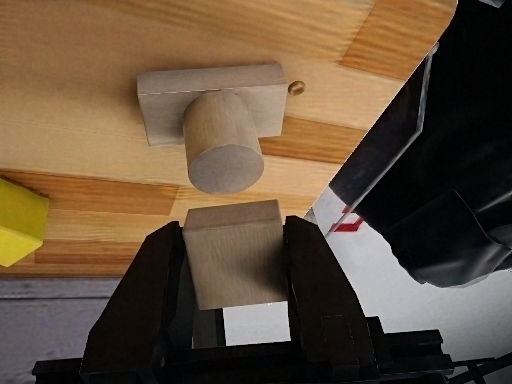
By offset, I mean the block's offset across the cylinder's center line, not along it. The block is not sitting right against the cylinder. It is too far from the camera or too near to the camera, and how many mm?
Too far from the camera, by 2 mm.

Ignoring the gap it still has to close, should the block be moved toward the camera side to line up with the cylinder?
Yes

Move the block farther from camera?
No

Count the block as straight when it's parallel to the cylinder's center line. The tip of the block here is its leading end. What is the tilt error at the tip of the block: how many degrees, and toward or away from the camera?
29° away from the camera

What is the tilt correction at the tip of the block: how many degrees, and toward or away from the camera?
29° toward the camera

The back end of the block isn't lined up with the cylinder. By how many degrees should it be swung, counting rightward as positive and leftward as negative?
+6°

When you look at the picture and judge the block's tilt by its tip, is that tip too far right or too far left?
The tip is too far right.
